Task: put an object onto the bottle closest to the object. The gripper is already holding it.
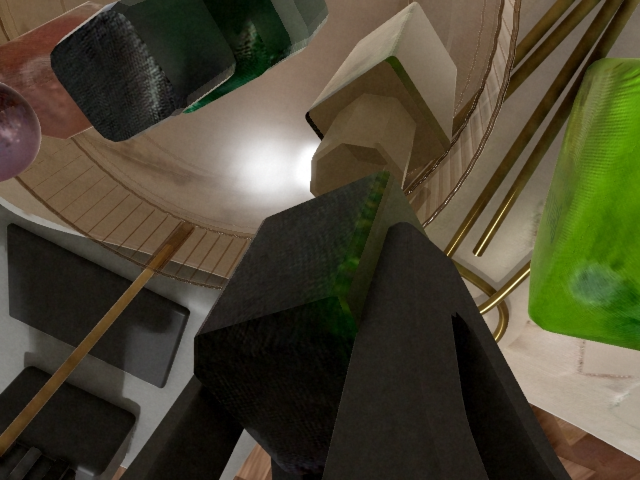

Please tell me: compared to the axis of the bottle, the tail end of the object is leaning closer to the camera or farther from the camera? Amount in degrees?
farther, 1°
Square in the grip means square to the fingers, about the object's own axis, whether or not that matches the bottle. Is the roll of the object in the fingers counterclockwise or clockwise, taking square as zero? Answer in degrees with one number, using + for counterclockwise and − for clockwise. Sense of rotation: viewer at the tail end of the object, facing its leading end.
-8
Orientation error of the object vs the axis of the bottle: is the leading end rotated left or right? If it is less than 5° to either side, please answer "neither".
neither
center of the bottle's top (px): [355, 182]
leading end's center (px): [361, 262]
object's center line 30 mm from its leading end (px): [322, 393]
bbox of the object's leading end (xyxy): [258, 166, 464, 334]
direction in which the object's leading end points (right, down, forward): [0.24, -0.58, 0.78]
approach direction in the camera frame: [0.25, -0.56, 0.79]
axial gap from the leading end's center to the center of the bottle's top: 29 mm
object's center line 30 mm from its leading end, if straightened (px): [321, 391]
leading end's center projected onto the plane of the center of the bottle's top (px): [384, 186]
